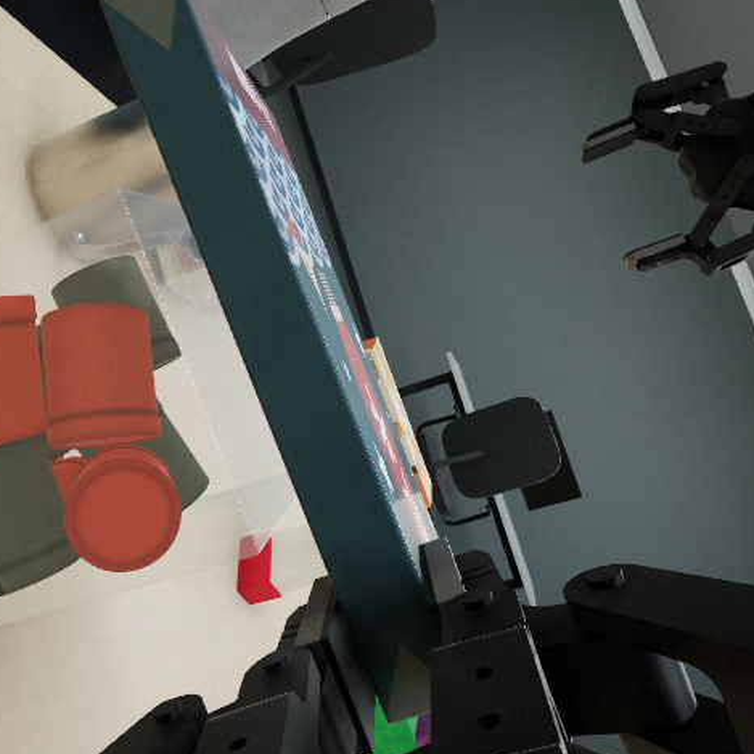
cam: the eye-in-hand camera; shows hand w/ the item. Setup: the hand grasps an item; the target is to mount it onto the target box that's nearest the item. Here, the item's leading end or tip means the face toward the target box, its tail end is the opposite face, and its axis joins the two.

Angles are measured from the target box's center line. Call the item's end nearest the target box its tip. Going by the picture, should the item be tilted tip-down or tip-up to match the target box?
tip-up

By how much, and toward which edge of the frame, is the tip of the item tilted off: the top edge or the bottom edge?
2° toward the bottom edge

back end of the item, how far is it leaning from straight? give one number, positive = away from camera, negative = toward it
+5°

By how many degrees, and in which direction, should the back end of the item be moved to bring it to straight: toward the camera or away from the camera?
5°, toward the camera

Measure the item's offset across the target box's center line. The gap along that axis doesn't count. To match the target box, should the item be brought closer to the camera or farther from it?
Farther

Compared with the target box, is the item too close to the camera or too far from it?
Too close

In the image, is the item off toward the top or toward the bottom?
Bottom

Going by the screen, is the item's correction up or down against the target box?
The correction is up on the screen.
